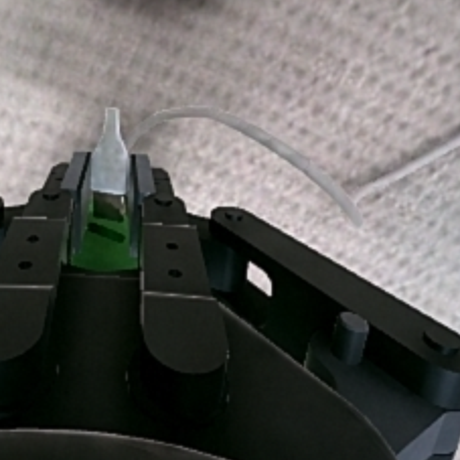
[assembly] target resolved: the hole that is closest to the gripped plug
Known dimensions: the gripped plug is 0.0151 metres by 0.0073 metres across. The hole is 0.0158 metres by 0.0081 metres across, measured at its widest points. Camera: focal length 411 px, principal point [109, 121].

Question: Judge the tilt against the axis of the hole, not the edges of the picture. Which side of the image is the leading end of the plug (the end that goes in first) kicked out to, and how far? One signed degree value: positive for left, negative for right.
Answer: -14°
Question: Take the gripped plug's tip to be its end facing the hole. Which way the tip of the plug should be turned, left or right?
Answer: It should be turned to the left.
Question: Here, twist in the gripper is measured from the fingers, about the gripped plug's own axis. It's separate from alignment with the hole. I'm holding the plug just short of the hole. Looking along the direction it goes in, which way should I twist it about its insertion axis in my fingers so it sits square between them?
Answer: Counterclockwise
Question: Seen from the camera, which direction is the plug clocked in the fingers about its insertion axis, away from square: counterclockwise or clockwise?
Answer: clockwise
